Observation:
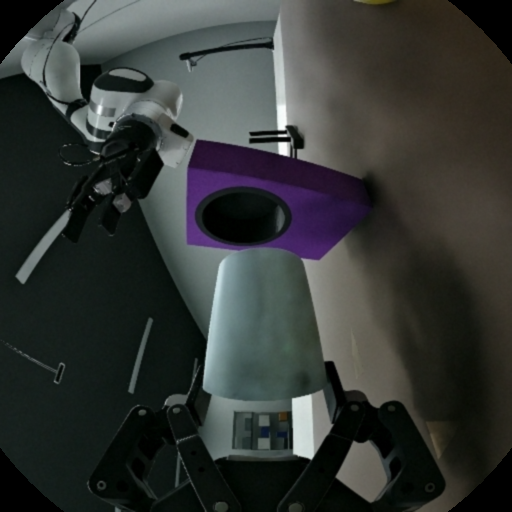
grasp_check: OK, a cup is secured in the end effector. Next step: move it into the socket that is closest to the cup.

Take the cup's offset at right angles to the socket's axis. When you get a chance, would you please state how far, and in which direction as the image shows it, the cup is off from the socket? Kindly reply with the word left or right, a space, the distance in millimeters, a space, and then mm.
right 13.5 mm
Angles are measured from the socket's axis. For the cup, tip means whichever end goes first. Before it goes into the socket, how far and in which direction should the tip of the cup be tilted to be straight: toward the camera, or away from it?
5° away from the camera
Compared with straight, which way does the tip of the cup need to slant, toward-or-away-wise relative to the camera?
Away from the camera
